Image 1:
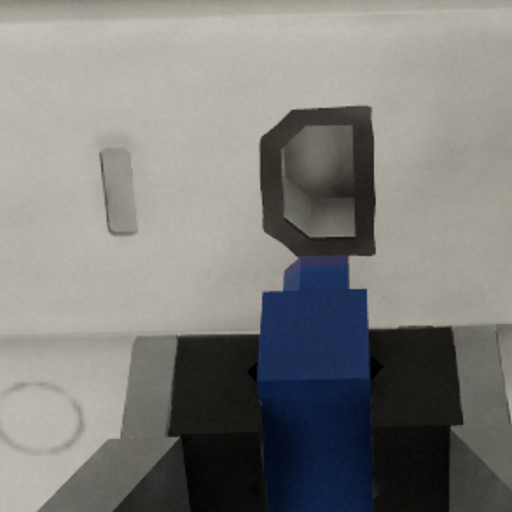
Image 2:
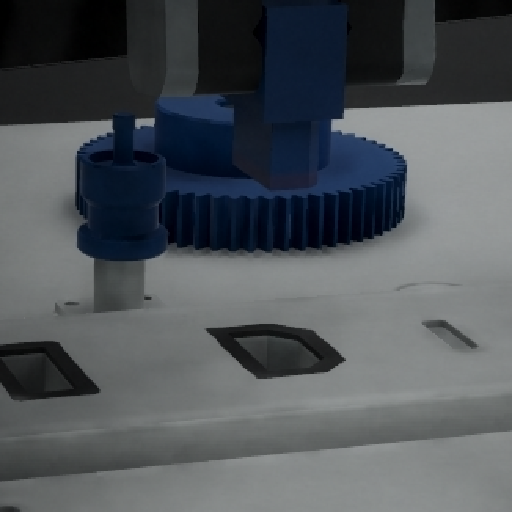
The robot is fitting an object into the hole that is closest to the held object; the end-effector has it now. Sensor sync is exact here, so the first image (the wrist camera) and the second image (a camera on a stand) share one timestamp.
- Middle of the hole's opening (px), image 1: (318, 184)
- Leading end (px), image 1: (318, 312)
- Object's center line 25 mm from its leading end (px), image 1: (317, 446)
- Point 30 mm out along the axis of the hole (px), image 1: (317, 310)
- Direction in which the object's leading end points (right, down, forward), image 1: [0.00, -0.46, 0.89]
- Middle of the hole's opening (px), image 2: (279, 348)
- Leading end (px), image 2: (276, 175)
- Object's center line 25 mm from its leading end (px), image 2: (281, 5)
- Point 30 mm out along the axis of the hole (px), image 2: (285, 151)
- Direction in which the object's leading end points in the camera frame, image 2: [-0.03, 0.96, 0.29]
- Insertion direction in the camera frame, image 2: [-0.04, 0.95, 0.30]
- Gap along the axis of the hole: 25.4 mm
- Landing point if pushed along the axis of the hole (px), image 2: (272, 341)
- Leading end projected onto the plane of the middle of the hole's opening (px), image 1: (318, 205)
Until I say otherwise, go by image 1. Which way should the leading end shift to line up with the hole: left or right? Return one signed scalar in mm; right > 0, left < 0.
-0.1
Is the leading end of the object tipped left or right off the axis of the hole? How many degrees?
0°
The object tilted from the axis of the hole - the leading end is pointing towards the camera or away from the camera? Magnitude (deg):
Towards, 1°
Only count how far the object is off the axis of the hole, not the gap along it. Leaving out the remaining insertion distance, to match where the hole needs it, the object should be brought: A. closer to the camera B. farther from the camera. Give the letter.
A
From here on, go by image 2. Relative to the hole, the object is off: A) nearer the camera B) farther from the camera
B
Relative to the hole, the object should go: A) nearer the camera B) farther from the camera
A
